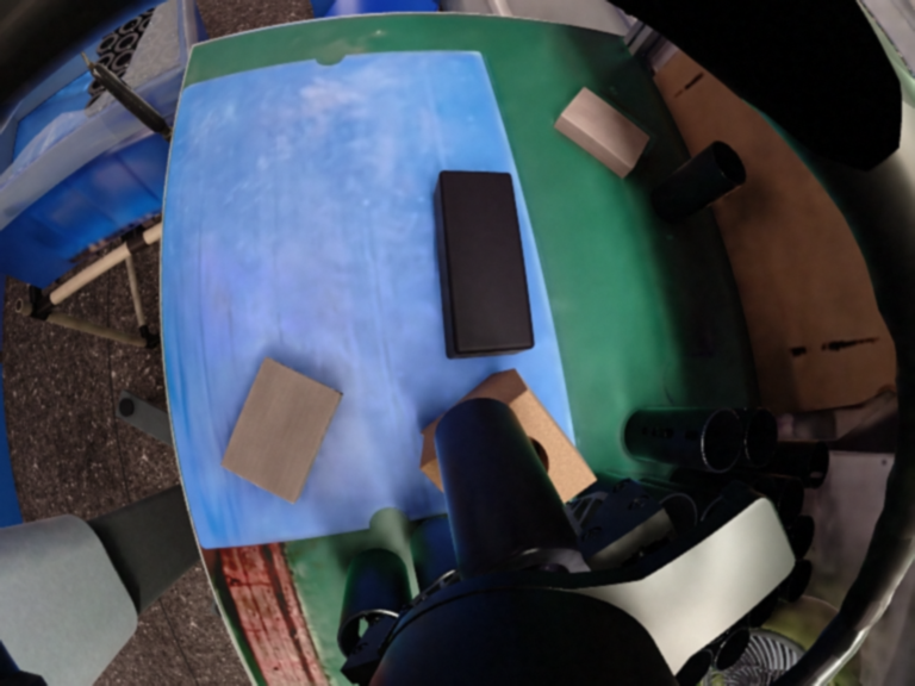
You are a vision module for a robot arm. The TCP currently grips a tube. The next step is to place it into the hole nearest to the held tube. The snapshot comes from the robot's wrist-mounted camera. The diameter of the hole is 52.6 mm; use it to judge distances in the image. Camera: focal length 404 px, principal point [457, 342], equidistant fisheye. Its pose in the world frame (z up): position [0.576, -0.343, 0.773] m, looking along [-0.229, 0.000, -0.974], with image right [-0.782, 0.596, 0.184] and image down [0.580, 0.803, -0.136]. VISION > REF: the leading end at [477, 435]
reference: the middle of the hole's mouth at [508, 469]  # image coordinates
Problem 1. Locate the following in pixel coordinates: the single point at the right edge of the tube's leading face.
[518, 422]
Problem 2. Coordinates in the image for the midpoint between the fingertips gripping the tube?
[513, 525]
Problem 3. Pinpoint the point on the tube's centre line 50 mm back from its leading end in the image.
[496, 489]
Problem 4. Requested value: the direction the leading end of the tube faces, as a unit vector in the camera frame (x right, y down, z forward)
[-0.15, -0.35, 0.92]
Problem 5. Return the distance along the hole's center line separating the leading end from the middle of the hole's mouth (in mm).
5.5 mm
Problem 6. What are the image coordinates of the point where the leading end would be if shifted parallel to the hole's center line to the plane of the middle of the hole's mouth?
[476, 431]
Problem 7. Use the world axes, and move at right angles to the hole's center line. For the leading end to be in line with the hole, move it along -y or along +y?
+y
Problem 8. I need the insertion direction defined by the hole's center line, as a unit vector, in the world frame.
[-0.32, -0.17, -0.93]
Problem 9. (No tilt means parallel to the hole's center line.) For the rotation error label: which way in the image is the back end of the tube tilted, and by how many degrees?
Right, 5.1°
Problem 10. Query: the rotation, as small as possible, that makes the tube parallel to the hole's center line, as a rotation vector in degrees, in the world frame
[12, 0, -4]
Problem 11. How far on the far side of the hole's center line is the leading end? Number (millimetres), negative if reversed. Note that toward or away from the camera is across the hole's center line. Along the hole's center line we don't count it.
-31.8
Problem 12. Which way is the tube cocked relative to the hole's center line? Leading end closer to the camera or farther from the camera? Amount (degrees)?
closer, 11.1°
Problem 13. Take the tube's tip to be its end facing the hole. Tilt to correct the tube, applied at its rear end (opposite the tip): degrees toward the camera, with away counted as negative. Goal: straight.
11.1°
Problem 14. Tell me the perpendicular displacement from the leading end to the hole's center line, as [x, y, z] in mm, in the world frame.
[-1.9, 34.3, -5.5]
